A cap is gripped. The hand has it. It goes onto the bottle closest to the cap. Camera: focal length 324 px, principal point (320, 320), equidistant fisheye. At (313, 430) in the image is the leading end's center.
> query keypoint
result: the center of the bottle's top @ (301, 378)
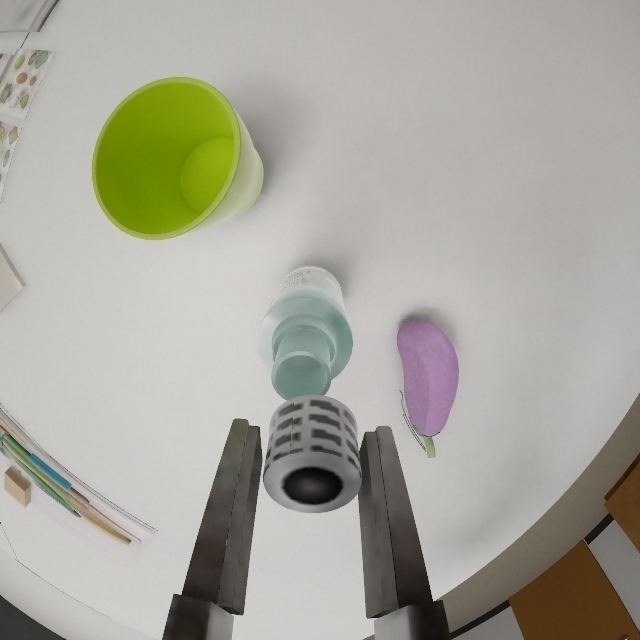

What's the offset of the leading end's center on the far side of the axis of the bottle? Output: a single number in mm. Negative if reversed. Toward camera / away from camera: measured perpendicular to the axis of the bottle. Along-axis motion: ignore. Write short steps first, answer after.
Leading end at (313, 430), bottle at (301, 378)
Gap along the axis ≈ 13.5 mm
Pushed straight on, it lands at (313, 407)
Its miss has a component of 27.9 px farther from the camera
Scale that way ≈ 2.53 px/mm
Offset = 27.9 / 2.53 = 11.0 mm
=> 11.0
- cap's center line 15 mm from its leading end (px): (312, 464)
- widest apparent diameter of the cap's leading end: 88 px
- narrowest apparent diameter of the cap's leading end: 67 px
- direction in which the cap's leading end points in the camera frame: [0.00, -0.34, 0.94]
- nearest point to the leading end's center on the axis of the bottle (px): (298, 400)
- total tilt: 2°
